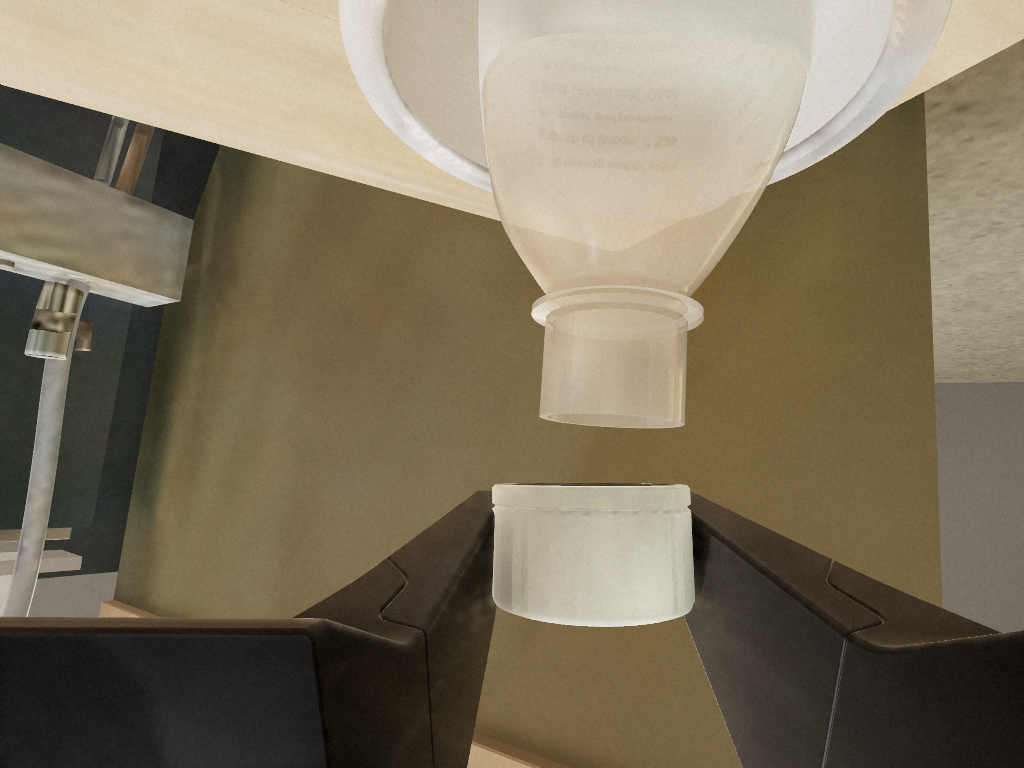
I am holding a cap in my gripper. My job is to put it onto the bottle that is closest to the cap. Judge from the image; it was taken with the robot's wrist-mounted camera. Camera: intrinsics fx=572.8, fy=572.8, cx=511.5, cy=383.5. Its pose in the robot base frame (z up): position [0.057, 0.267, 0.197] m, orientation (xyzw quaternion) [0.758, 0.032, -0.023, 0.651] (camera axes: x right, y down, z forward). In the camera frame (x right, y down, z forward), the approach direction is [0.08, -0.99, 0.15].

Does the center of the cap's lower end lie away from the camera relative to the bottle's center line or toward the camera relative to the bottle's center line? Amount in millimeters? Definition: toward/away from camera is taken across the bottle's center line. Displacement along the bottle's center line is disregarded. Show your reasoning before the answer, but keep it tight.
Leading end at (588, 484), bottle at (610, 421)
Gap along the axis ≈ 11.0 mm
Pushed straight on, it lands at (592, 418)
Its miss has a component of 1.4 px toward the camera
Scale that way ≈ 0.58 px/mm
Offset = 1.4 / 0.58 = 2.4 mm
Final answer: toward, 2.4 mm

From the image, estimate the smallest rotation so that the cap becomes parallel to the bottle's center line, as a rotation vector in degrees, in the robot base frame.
[0, -4, 0]

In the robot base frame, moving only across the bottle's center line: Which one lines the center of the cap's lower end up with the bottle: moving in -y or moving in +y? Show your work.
Move right ≈ 3.1 mm, along [0.99, 0.17, 0.00]
Move away from the camera ≈ 2.5 mm, along [0.17, -0.99, 0.00]
y: 3.1 × 0.17 + 2.5 × -0.99 = -1.9 mm
Final answer: -y

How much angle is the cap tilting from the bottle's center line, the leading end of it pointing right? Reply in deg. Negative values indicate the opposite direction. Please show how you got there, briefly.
Leading end at (588, 484)
10 mm back along its center line: (590, 545)
If it were straight, that would be at (585, 545)
The difference has a component of 4.5 px right
At about 6.13 px/mm, that's 4.5 / 6.13 = 0.7 mm
Its tail end leans asin(0.7 / 10) = 4° that way, so its leading end points left
Final answer: -4

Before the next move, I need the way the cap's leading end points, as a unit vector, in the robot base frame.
[-0.07, 0.00, -1.00]
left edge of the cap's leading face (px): (493, 483)
